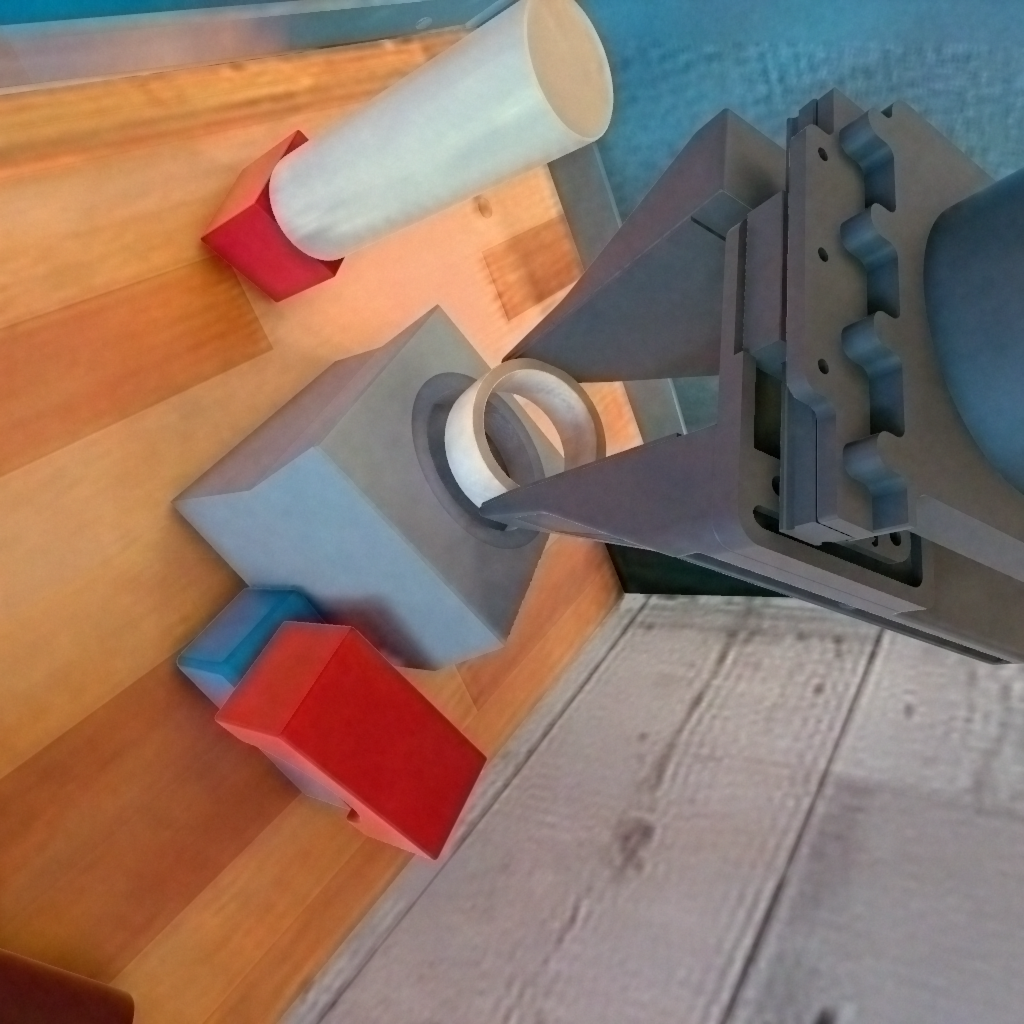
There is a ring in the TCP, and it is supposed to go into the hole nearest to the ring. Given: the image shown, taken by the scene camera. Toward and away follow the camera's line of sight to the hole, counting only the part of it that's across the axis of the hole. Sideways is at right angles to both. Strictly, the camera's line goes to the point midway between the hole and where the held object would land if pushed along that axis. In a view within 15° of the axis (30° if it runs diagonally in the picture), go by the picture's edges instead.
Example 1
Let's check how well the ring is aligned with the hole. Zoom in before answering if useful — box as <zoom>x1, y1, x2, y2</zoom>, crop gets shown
<zoom>360, 360, 650, 650</zoom>
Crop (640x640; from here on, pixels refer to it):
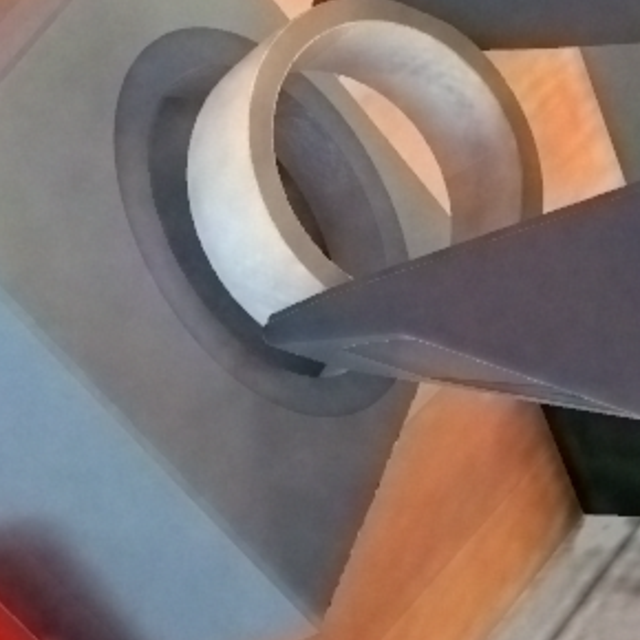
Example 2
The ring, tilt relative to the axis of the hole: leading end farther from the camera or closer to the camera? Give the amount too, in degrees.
20° farther
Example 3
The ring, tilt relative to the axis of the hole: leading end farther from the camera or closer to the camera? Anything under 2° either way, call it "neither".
Farther
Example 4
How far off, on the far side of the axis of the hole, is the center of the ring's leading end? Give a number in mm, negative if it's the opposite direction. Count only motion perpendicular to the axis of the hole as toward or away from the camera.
-0.7
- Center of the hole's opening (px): (275, 217)
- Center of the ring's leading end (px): (336, 200)
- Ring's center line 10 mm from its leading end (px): (379, 173)
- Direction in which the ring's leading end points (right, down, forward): [-0.50, 0.24, 0.83]
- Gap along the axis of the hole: 9.5 mm
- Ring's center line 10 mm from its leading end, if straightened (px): (398, 165)
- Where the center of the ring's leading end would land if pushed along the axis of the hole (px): (279, 231)
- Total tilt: 20°
